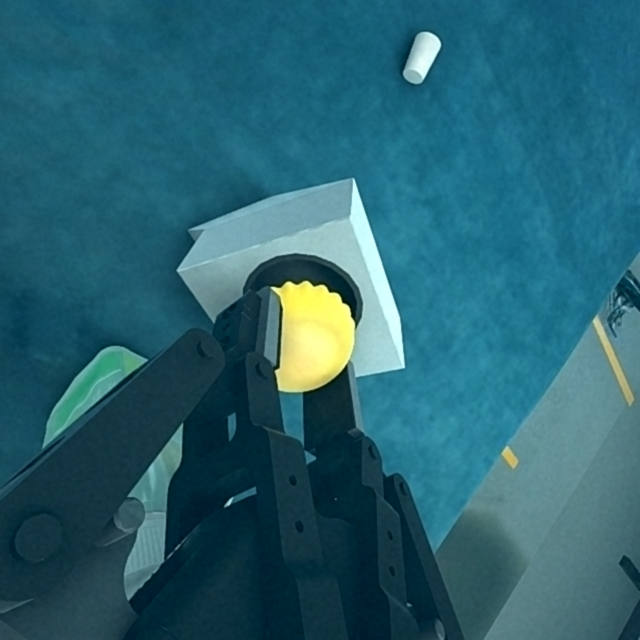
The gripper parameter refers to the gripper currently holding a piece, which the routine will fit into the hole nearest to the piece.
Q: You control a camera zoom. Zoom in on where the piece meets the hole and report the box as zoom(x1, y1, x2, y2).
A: zoom(180, 210, 410, 440)
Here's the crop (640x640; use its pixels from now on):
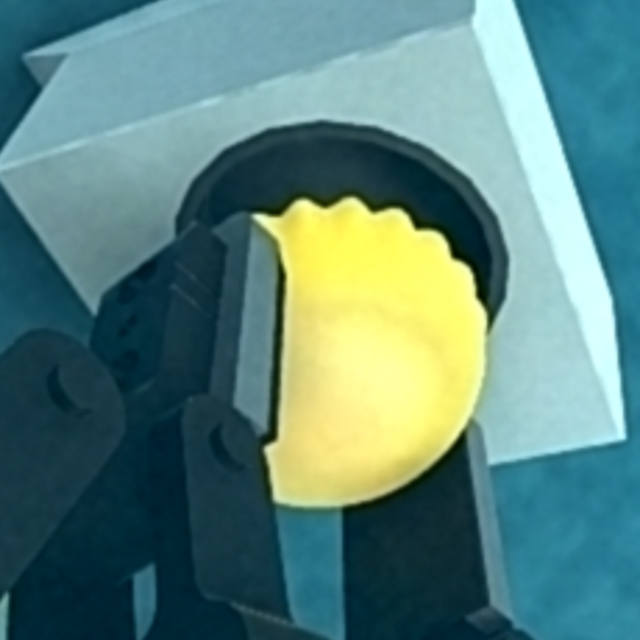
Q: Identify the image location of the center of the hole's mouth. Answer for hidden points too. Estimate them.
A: x=339, y=268
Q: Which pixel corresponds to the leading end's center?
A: x=319, y=330
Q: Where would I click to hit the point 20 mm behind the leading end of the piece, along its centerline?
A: x=341, y=413
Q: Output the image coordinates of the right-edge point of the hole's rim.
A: x=488, y=300
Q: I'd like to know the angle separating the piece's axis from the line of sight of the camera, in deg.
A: 34°
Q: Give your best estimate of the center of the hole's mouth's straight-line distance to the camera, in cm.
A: 17.1 cm
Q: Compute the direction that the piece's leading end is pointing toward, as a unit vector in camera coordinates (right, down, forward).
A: [-0.19, -0.53, 0.83]
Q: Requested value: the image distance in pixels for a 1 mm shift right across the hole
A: 6.4
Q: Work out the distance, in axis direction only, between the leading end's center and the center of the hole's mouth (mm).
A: 15.0 mm
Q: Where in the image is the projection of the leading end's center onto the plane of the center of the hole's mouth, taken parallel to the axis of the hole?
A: x=333, y=267
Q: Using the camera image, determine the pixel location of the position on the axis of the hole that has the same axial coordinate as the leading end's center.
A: x=326, y=331
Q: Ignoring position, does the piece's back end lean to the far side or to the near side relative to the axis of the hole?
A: Near side
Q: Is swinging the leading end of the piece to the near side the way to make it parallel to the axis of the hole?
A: Yes
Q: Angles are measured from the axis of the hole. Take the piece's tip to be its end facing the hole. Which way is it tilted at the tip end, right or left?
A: left
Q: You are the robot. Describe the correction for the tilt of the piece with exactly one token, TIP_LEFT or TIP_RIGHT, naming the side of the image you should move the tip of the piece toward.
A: TIP_RIGHT
